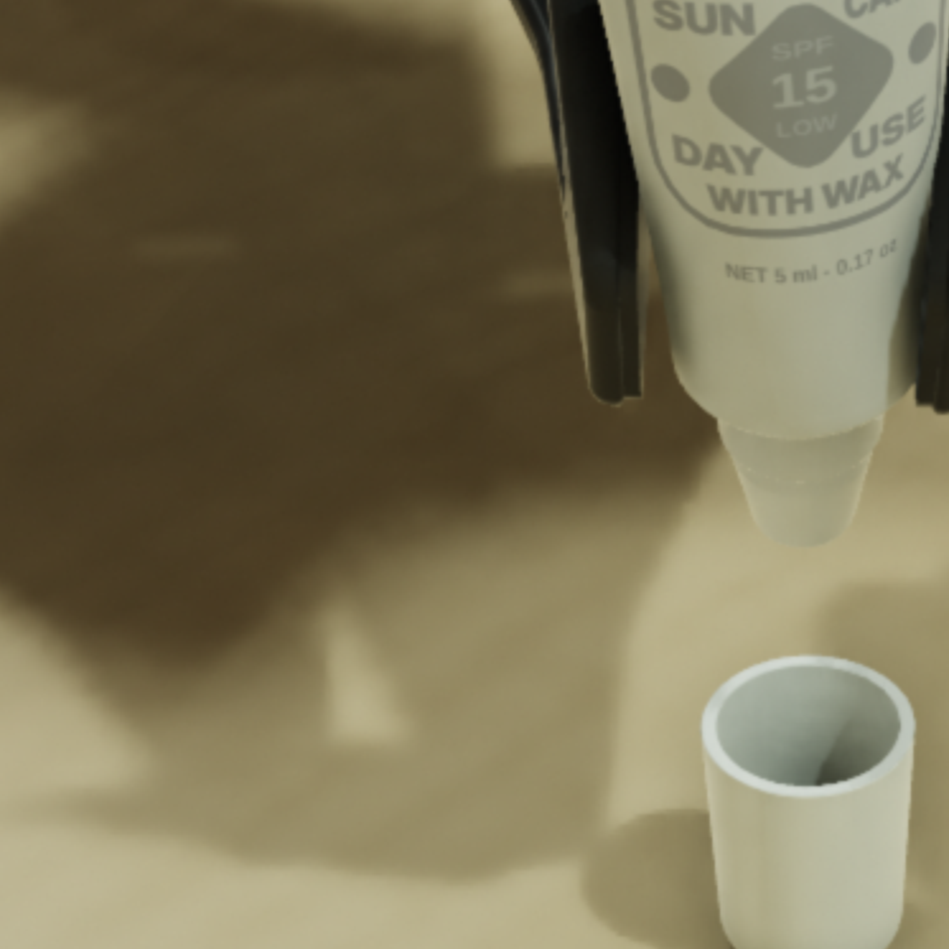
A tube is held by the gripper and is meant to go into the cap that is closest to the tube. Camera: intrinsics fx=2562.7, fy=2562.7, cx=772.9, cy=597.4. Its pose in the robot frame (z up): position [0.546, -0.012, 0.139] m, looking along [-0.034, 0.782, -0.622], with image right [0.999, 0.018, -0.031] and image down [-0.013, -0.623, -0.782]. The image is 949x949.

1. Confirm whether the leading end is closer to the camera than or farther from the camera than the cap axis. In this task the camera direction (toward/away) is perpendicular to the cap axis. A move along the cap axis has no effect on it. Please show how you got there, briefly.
Leading end at [804, 513], cap at [807, 723]
Gap along the axis ≈ 17.2 mm
Pushed straight in, it lands at [809, 709]
Its miss has a component of 14.4 px farther from the camera
Scale that way ≈ 9.35 px/mm
Offset = 14.4 / 9.35 = 1.5 mm
So: farther
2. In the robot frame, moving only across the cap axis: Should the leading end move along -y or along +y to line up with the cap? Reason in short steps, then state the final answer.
Move right ≈ -0.2 mm, along [1.00, 0.03, 0.00]
Move farther from the camera ≈ -1.5 mm, along [-0.03, 1.00, 0.00]
y: -0.2 × 0.03 + -1.5 × 1.0 = -1.5 mm
So: -y
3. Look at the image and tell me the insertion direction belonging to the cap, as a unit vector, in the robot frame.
[0.00, 0.00, -1.00]
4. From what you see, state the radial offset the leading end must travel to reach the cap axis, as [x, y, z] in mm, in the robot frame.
[-0.1, -1.5, 0.0]
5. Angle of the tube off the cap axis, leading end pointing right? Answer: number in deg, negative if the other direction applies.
1
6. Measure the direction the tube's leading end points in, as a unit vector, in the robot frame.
[0.00, 0.22, -0.98]
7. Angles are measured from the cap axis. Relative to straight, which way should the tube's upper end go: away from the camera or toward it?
Its upper end should go away from the camera.
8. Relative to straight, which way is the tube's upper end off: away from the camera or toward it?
Its upper end is off toward the camera.
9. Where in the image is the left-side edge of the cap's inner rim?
[715, 726]
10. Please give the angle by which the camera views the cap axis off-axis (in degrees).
49
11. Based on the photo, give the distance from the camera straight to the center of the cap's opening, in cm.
18.0 cm
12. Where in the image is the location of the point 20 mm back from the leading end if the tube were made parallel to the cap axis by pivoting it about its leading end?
[796, 253]
